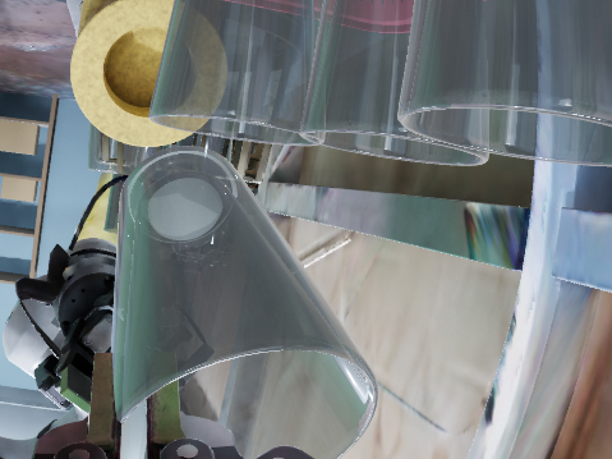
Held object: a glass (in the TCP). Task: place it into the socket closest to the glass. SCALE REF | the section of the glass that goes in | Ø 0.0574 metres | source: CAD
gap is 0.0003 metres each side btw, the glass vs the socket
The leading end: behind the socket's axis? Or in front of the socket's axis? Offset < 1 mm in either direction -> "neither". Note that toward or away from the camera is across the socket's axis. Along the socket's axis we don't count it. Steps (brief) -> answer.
Leading end at (181, 200), socket at (149, 72)
Gap along the axis ≈ 121.9 mm
Pushed straight in, it lands at (158, 118)
Its miss has a component of 45.8 px away from the viewer
Scale that way ≈ 1.53 px/mm
Offset = 45.8 / 1.53 = 29.9 mm
=> behind
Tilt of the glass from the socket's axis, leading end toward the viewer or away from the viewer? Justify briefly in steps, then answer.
Leading end at (181, 200)
50 mm back along its center line: (202, 273)
If it were straight, that would be at (198, 261)
The difference has a component of 13.3 px away from the viewer
At about 2.36 px/mm, that's 13.3 / 2.36 = 5.6 mm
Its back end leans asin(5.6 / 50) = 6° that way, so its leading end points toward the viewer
=> toward
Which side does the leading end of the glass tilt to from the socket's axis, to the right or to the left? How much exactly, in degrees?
0°
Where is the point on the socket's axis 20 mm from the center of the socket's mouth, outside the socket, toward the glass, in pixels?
(152, 79)
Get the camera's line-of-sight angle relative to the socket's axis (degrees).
13°
